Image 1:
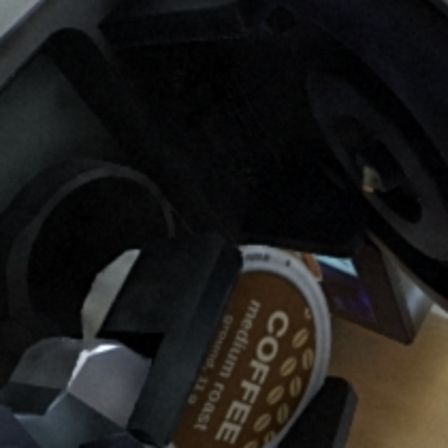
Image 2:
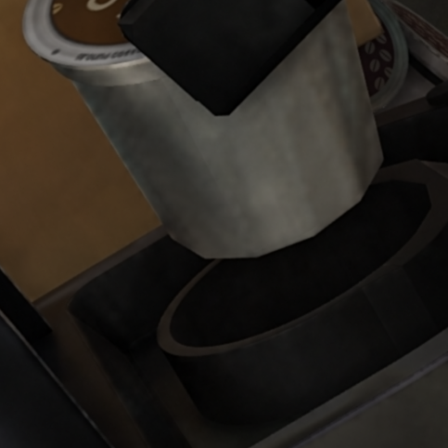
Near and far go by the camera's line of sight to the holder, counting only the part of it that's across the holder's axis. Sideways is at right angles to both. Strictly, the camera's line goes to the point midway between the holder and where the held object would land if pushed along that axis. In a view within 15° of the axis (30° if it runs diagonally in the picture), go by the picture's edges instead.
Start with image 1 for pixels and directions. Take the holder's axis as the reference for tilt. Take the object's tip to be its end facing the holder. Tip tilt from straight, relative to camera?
15.1° away from the camera.

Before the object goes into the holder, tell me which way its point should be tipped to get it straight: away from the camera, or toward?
Toward

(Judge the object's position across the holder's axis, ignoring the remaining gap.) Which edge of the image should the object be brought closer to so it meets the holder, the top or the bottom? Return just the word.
top

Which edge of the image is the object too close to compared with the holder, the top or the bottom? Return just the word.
bottom

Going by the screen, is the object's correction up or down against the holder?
The correction is up on the screen.

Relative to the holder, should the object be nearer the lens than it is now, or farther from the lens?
Nearer
